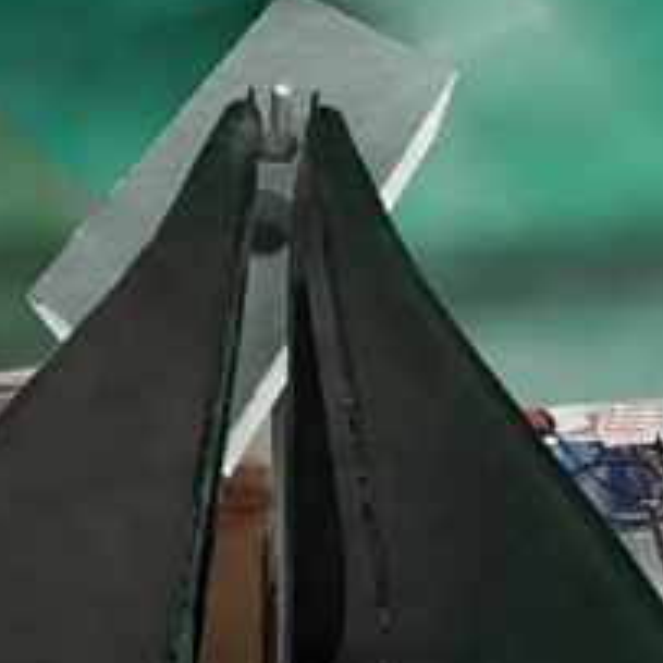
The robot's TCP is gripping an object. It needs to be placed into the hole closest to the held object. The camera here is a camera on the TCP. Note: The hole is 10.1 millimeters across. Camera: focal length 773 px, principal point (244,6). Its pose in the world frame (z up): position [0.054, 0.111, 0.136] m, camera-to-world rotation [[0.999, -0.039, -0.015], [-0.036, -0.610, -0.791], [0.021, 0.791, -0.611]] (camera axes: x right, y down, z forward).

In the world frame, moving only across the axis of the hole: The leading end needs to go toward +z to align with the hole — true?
Yes
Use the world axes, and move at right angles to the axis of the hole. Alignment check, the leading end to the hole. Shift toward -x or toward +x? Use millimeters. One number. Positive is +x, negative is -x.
-2.5
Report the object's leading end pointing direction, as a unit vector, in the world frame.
[-0.03, -1.00, -0.01]
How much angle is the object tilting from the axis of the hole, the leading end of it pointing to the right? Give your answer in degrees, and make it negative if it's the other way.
-1
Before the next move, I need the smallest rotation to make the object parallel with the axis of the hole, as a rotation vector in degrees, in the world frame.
[-1, 0, 1]
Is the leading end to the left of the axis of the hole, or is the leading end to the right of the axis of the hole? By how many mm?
2.4 mm right
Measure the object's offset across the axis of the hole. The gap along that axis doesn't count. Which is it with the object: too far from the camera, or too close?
Too far from the camera, 1.7 mm.
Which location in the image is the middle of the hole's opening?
(261,222)
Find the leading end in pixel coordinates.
(277,152)
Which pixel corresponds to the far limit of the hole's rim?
(262,193)
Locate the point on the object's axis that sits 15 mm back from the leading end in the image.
(281,100)
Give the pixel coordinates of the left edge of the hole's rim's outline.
(231,222)
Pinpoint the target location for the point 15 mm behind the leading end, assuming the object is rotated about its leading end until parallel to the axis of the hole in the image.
(279,99)
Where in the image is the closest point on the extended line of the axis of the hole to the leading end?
(261,163)
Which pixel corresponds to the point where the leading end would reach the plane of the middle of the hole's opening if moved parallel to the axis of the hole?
(276,213)
